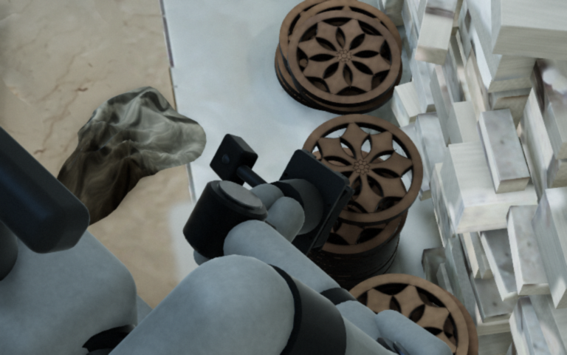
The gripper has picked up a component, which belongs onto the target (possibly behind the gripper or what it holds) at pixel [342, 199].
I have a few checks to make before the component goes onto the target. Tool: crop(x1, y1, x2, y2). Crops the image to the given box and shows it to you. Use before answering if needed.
crop(250, 40, 530, 320)
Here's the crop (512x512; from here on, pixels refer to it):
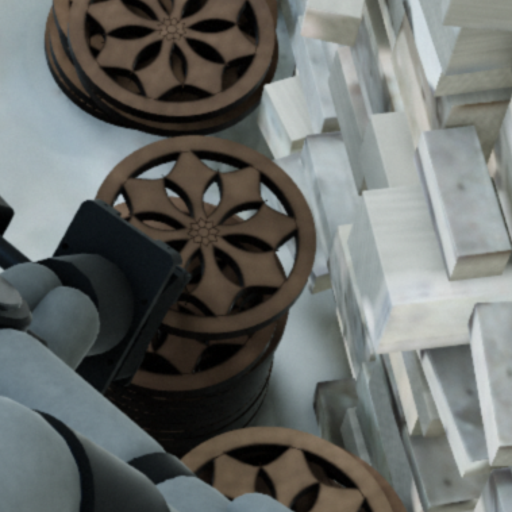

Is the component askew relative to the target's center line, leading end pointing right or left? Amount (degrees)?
1.5 degrees left

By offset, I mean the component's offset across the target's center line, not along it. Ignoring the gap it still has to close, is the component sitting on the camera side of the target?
No

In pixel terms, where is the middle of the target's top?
(168, 291)

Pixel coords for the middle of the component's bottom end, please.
(201, 240)

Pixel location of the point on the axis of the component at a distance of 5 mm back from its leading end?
(202, 236)

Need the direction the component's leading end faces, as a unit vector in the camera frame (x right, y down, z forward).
[-0.09, 0.50, 0.86]

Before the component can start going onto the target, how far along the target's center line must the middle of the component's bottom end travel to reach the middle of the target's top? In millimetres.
35.7 mm

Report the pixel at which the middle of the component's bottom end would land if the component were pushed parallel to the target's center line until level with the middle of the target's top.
(195, 270)

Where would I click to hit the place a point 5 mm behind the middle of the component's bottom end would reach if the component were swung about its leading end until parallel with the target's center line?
(202, 236)

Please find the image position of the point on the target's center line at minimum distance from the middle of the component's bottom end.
(174, 261)

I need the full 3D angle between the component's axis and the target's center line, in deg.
1.6
